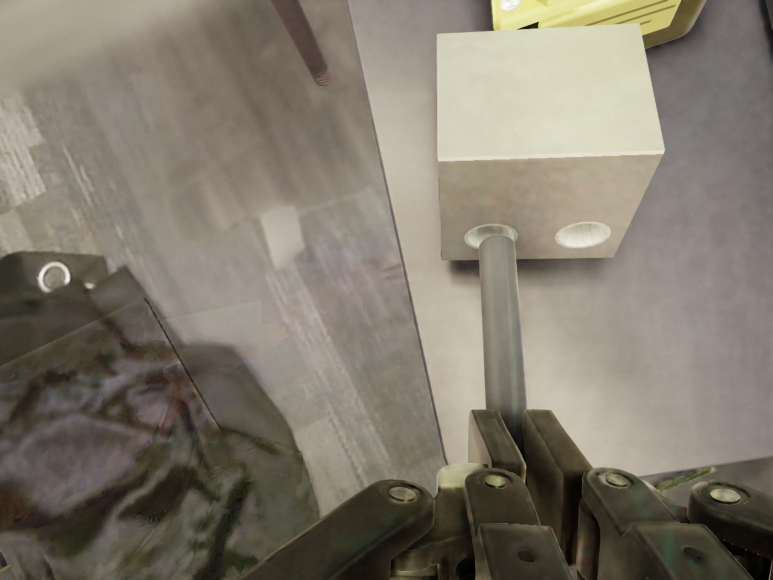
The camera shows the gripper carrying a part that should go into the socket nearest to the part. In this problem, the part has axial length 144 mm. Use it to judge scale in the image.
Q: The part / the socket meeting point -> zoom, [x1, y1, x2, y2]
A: [430, 200, 580, 350]
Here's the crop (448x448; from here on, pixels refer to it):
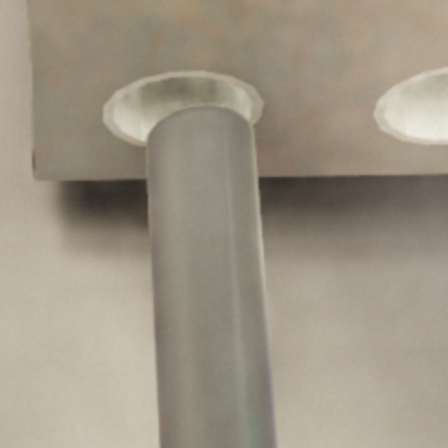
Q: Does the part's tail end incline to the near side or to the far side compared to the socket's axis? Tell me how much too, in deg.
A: 1° to the near side
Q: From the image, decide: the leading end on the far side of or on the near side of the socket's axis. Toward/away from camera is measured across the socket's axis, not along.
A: far side
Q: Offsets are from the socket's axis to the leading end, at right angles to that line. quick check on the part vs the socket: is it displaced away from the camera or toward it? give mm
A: away from the camera, 2 mm
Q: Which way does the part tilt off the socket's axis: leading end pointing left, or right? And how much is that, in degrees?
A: 1° left
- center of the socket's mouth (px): (182, 111)
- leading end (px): (199, 123)
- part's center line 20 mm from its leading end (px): (210, 293)
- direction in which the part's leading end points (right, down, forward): [0.02, -0.89, 0.45]
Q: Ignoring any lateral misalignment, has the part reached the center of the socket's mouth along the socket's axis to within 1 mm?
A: yes
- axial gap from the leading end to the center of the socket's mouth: 1 mm
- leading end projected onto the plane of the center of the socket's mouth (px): (199, 118)
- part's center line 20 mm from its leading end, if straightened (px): (208, 294)
